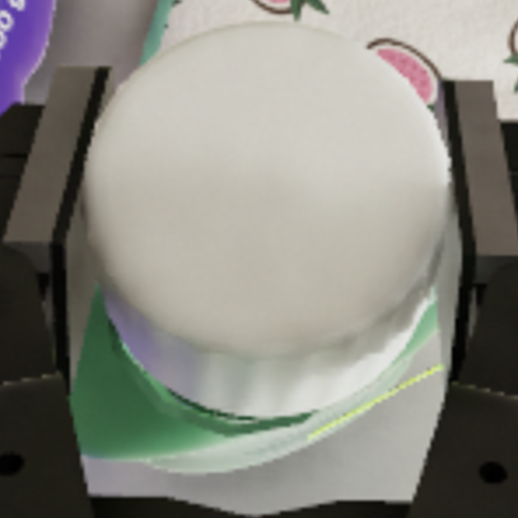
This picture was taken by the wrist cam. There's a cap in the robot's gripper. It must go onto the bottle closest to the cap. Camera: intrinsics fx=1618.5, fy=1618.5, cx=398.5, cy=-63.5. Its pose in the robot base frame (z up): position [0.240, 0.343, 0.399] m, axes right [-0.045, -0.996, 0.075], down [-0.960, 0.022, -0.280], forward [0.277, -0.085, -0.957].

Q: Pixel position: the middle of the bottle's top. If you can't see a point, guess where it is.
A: [243, 290]
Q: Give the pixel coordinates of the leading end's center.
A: [267, 258]
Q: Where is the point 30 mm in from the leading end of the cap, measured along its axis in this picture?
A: [270, 188]
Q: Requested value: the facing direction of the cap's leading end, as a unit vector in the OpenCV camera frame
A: [-0.08, 0.44, 0.89]
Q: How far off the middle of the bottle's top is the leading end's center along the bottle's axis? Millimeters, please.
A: Hard to tell when looking along the axis: probably 0 to 14 mm. A side view would settle it.
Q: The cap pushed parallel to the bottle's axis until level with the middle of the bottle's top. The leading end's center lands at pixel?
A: [267, 261]
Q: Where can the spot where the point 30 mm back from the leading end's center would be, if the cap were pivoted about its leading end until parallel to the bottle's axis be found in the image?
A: [266, 234]
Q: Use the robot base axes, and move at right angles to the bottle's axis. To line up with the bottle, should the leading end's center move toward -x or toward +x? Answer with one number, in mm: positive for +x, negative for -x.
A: -4
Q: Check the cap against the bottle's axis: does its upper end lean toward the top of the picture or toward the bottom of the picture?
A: up
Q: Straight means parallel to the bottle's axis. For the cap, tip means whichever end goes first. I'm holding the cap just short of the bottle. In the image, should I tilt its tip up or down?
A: Up
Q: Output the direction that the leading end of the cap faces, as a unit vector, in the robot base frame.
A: [-0.17, 0.02, -0.98]
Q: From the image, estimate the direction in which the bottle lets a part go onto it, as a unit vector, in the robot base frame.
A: [0.00, 0.00, -1.00]
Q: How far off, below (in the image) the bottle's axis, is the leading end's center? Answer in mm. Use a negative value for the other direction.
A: -4
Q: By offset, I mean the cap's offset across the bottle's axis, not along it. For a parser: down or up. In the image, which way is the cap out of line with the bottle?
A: up
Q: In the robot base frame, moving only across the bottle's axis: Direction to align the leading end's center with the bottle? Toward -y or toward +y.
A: +y
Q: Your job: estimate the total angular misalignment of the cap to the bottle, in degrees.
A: 10°
